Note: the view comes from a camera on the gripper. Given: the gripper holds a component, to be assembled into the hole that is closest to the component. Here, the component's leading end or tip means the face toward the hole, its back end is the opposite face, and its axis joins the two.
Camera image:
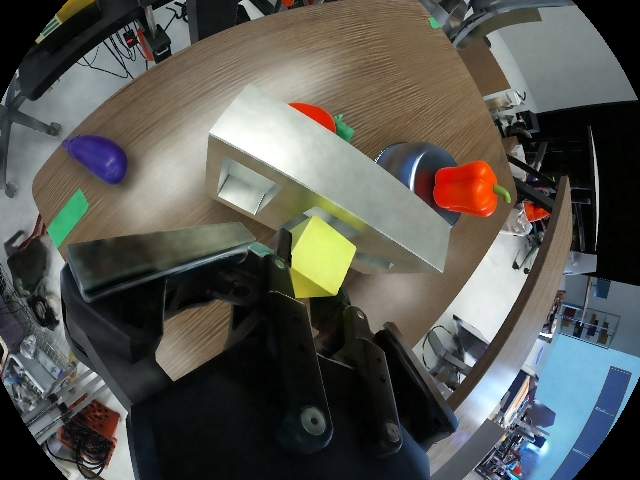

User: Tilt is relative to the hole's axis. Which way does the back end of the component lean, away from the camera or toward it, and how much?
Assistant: Toward the camera, 11 degrees.

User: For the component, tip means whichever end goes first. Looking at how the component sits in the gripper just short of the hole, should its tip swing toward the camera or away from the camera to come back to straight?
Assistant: Its tip should swing 11° toward the camera.

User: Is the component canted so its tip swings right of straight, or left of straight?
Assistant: Right

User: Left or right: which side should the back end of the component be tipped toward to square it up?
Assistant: Right
